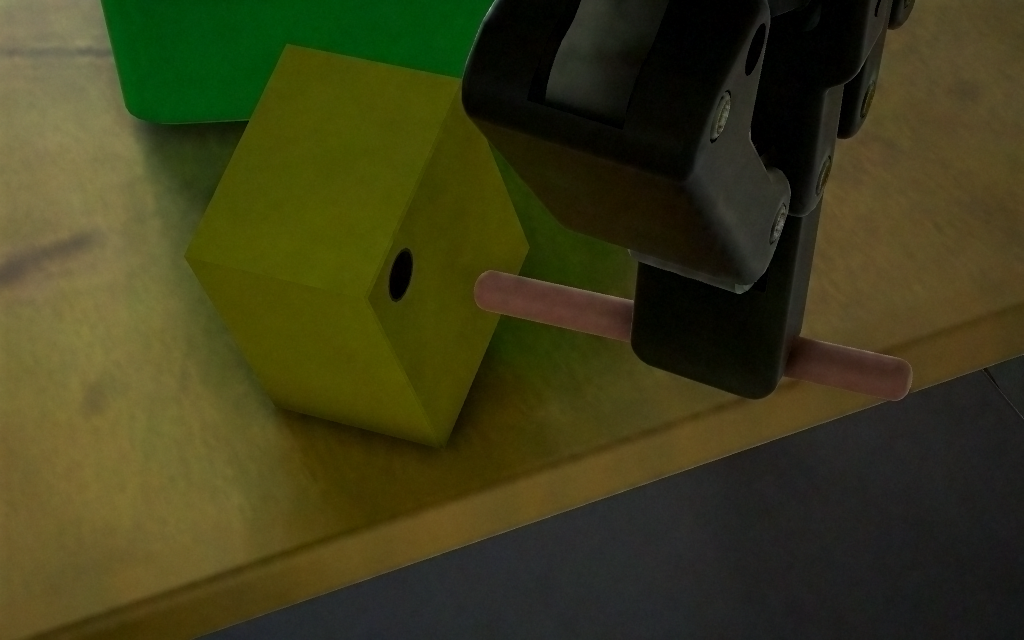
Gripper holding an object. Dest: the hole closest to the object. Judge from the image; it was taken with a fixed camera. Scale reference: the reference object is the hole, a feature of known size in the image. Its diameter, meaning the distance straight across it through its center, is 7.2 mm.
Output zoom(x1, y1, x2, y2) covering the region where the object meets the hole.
zoom(350, 90, 750, 490)
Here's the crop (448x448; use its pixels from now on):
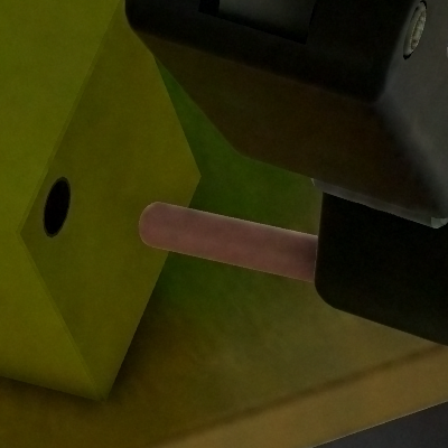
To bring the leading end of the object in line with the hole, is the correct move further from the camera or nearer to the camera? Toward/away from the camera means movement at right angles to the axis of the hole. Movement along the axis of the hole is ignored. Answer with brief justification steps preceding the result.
Leading end at (143, 221), hole at (57, 207)
Gap along the axis ≈ 11.6 mm
Pushed straight in, it lands at (63, 203)
Its miss has a component of 5.5 px further from the camera
Scale that way ≈ 2.99 px/mm
Offset = 5.5 / 2.99 = 1.8 mm
=> nearer
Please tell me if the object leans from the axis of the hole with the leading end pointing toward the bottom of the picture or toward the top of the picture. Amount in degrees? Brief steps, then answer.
Leading end at (143, 221)
20 mm back along its center line: (284, 252)
If it were straight, that would be at (284, 254)
The difference has a component of 1.7 px toward the top of the picture
At about 7.8 px/mm, that's 1.7 / 7.8 = 0.2 mm
Its back end leans asin(0.2 / 20) = 1° that way, so its leading end points toward the bottom of the picture
=> 1 degree down
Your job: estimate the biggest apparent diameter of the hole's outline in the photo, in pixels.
55
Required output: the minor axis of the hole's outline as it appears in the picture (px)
22
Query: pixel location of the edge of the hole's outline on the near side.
(46, 204)
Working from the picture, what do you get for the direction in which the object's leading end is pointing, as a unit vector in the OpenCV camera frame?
[-0.91, -0.20, 0.37]
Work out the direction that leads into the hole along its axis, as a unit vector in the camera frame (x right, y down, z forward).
[-0.91, -0.21, 0.35]
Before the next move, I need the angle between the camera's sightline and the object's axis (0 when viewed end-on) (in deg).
68
